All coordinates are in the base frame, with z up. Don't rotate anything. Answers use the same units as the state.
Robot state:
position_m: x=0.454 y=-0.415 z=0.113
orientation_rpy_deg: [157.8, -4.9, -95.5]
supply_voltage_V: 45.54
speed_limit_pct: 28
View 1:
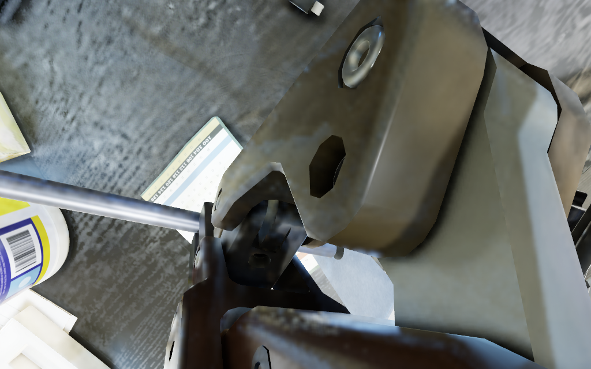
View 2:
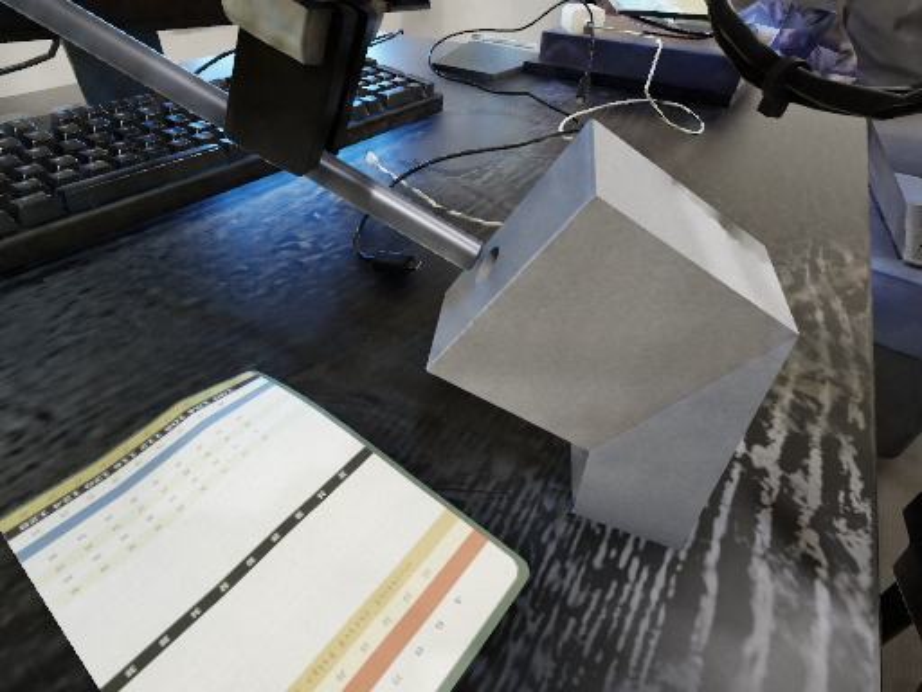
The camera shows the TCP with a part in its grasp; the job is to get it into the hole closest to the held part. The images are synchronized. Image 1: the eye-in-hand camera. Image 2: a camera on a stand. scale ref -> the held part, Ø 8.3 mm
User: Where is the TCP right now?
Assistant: x=0.454 y=-0.415 z=0.113
